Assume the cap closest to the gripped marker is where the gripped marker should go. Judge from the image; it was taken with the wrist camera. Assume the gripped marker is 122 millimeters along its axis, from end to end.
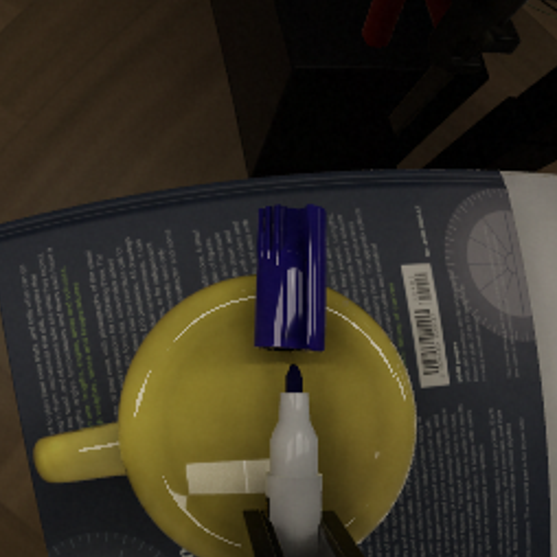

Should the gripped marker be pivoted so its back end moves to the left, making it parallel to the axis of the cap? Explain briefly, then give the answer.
Leading end at [293, 363]
50 mm back along its center line: [292, 553]
If it were straight, that would be at [282, 553]
The difference has a component of 10.1 px to the right
At about 3.72 px/mm, that's 10.1 / 3.72 = 2.7 mm
Its back end leans asin(2.7 / 50) = 3° that way, so its leading end points to the left
Answer: Yes

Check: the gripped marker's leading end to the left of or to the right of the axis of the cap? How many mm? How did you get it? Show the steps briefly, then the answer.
Leading end at [293, 363], cap at [283, 349]
Gap along the axis ≈ 3.7 mm
Pushed straight in, it lands at [294, 349]
Its miss has a component of 11.1 px to the right
Scale that way ≈ 3.88 px/mm
Offset = 11.1 / 3.88 = 2.9 mm
Answer: Right, 2.9 mm
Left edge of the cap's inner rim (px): [258, 348]
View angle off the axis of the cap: 86 deg
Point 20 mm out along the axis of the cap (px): [279, 425]
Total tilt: 3 deg
